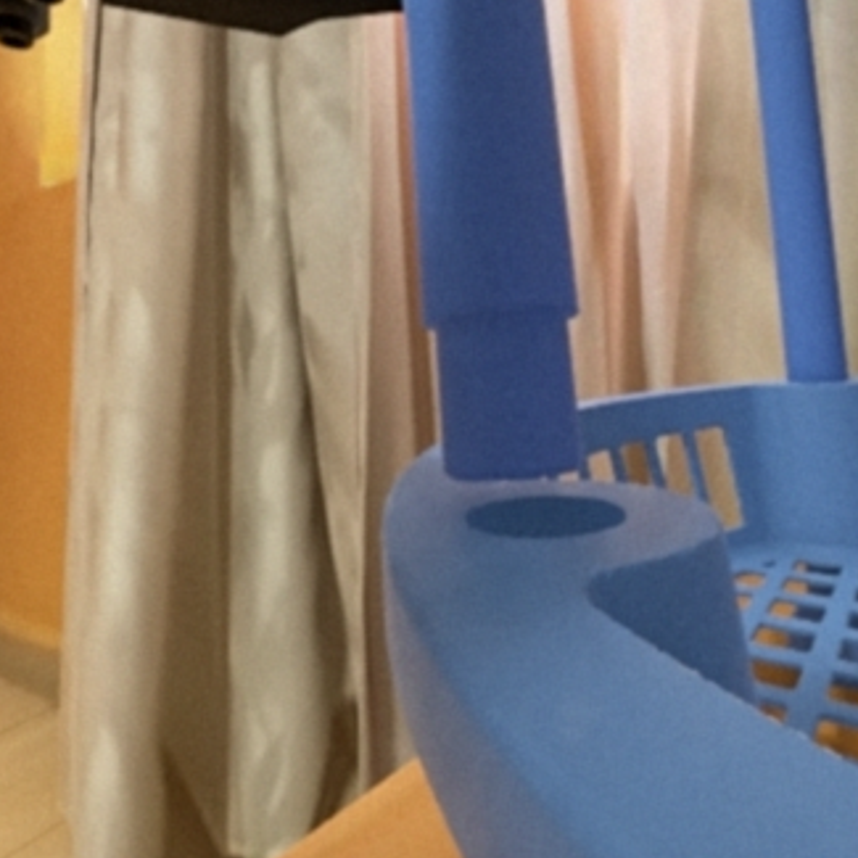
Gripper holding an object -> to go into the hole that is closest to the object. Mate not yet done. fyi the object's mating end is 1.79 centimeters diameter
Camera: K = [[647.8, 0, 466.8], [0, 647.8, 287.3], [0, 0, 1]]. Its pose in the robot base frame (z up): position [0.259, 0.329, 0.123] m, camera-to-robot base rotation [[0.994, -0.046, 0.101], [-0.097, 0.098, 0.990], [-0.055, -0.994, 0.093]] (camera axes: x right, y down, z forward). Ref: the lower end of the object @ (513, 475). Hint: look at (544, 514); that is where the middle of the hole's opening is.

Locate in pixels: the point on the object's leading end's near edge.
(512, 481)
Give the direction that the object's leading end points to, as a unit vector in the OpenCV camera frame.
[0.07, 0.97, -0.22]
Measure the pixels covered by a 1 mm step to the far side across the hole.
2.2
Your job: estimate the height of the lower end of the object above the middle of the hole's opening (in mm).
3.4 mm
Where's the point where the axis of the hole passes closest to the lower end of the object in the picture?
(542, 484)
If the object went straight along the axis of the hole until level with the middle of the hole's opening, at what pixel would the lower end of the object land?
(515, 502)
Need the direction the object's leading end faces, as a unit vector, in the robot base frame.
[0.01, -0.12, -0.99]
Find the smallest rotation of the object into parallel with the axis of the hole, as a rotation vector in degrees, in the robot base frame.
[7, 0, 0]
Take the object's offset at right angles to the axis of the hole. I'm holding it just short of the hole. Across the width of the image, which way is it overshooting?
To the left.
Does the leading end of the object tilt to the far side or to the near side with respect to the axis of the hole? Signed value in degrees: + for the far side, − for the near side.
-7
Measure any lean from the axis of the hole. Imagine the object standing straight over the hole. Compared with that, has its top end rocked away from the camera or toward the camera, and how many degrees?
Away from the camera, 7 degrees.
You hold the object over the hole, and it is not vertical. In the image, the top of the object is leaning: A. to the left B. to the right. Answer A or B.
A
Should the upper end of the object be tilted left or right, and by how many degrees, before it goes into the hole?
Right, 2 degrees
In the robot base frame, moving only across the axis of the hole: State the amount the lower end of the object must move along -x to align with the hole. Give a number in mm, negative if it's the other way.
-2.3
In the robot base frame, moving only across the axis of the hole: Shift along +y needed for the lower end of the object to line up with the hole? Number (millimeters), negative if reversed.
-6.9
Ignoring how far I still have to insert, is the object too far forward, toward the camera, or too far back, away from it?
It's too far back.
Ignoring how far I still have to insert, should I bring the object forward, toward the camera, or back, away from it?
I should bring it forward.
